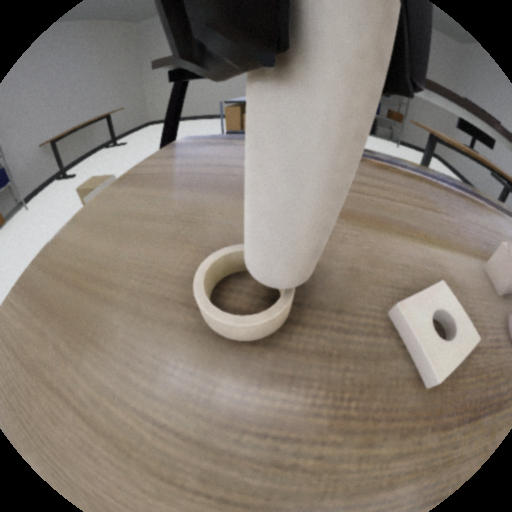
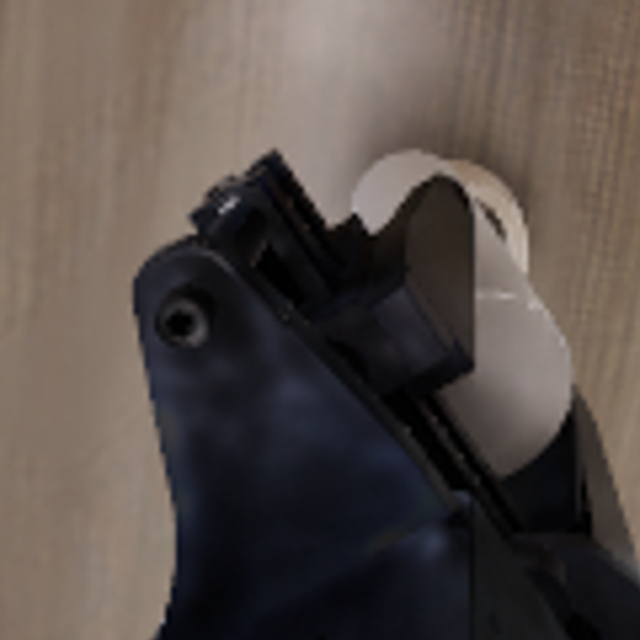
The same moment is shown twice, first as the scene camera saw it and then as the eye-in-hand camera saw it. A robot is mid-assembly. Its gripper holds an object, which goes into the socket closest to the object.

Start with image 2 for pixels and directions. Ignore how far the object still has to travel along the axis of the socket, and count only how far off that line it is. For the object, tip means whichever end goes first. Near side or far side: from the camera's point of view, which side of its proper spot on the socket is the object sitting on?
Near side
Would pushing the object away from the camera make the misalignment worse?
No
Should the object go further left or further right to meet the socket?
right
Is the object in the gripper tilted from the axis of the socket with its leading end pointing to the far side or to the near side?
far side
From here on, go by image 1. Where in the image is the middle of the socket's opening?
[243, 278]
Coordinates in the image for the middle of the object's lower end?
[280, 257]
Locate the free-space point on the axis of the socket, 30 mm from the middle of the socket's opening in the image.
[240, 215]
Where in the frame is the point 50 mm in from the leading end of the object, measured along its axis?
[304, 139]
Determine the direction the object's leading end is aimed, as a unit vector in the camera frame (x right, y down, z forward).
[-0.04, 0.59, 0.80]
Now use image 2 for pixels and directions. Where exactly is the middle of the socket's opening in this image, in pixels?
[449, 255]
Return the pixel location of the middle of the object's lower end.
[410, 208]
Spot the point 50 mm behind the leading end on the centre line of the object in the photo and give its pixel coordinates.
[439, 285]
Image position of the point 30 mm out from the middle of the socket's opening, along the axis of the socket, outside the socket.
[453, 311]
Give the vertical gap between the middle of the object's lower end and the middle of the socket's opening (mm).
3 mm
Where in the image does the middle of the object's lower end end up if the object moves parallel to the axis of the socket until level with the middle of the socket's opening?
[410, 204]
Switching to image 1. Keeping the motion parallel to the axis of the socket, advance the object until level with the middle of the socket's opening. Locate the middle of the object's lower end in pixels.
[279, 262]
